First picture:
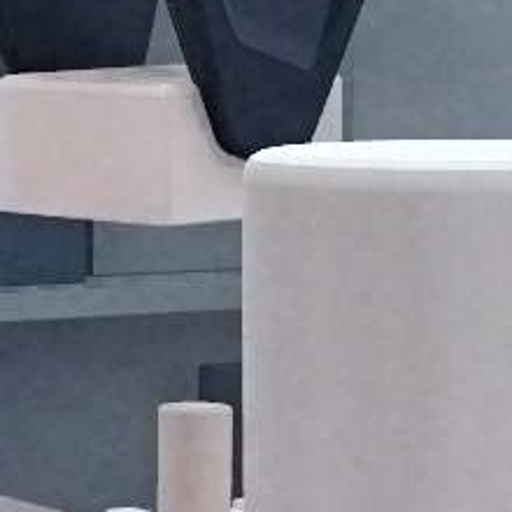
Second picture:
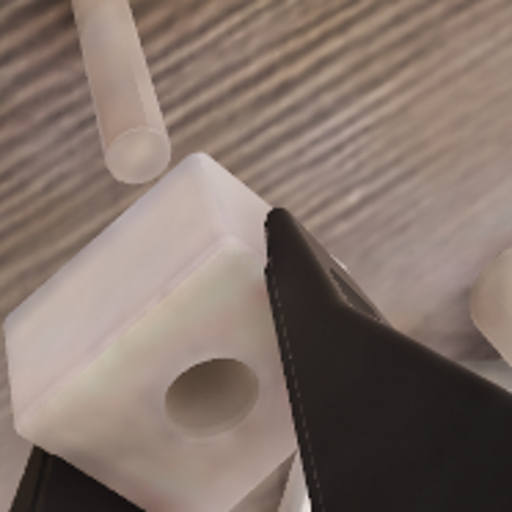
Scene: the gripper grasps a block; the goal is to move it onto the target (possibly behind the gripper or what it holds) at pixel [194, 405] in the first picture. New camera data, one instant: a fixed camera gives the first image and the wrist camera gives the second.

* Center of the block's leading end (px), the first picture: (170, 210)
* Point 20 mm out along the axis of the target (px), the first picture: (197, 235)
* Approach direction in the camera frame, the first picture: [0.01, 0.98, 0.19]
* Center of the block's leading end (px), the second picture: (180, 295)
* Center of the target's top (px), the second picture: (139, 157)
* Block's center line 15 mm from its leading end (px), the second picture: (209, 393)
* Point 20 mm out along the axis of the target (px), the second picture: (164, 257)
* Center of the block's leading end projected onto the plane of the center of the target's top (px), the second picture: (149, 176)
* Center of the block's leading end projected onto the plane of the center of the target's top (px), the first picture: (168, 406)
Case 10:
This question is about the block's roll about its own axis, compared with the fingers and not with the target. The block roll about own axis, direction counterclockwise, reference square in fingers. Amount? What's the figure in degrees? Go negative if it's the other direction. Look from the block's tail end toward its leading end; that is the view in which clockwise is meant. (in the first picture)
1
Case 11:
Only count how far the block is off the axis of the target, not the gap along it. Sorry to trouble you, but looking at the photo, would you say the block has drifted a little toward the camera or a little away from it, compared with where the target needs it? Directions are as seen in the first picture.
toward
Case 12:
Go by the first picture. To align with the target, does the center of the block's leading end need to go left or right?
Right
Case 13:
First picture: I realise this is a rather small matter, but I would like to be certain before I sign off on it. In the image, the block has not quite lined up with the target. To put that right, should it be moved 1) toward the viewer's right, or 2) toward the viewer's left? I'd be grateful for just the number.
1
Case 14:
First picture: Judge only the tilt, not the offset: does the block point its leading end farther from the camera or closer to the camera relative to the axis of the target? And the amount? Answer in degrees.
Farther, 1 degree
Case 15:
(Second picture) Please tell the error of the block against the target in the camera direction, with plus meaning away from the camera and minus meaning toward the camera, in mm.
+3.4 mm
